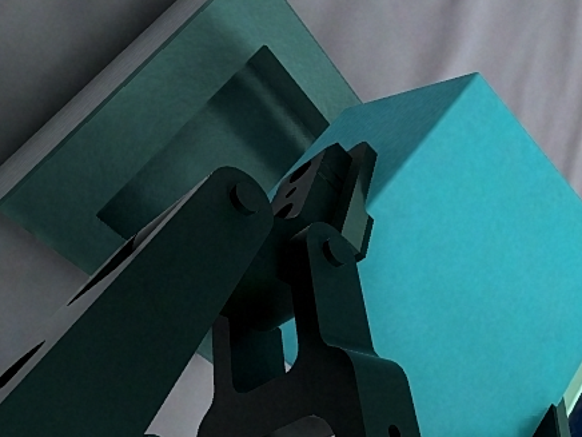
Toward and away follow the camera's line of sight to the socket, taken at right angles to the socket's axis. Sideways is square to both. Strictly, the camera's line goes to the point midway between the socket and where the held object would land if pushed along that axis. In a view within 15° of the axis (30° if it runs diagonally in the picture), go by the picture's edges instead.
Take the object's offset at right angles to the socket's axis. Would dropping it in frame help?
No
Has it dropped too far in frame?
Yes
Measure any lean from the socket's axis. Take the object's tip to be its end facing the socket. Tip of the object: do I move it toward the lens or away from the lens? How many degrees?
Toward the lens, 13°
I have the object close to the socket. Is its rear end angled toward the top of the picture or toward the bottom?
Top
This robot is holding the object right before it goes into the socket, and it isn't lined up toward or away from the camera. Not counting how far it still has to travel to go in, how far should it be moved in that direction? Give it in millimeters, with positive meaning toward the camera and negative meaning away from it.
+25 mm
